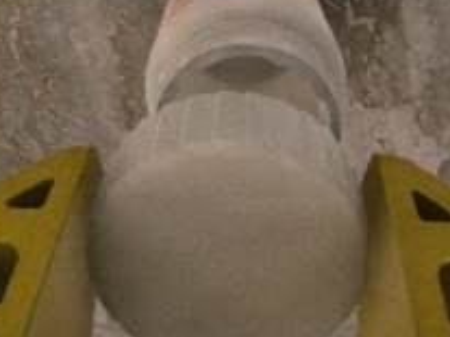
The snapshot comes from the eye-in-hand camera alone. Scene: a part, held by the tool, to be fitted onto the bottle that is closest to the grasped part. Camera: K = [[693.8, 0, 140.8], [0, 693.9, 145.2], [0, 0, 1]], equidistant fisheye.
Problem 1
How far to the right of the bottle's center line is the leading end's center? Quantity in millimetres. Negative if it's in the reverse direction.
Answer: -2.9
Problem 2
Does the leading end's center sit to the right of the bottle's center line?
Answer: No
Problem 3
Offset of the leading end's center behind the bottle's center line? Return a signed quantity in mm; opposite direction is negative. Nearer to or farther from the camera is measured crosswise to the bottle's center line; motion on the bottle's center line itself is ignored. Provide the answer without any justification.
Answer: 1.9
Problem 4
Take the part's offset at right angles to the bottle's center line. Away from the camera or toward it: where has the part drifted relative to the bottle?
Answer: Away from it
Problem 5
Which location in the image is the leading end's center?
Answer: (230, 211)
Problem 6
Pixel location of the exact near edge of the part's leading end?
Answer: (229, 90)
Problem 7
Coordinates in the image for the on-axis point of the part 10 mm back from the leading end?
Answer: (228, 248)
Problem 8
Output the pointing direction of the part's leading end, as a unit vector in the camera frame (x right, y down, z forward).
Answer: [0.14, -0.46, 0.88]
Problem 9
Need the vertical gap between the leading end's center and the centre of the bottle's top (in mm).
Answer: 23.3
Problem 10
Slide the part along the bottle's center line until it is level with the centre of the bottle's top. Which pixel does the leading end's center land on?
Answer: (231, 143)
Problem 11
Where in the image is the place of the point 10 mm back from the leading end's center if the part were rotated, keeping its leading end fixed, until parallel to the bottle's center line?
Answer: (229, 248)
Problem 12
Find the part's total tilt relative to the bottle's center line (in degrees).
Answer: 1
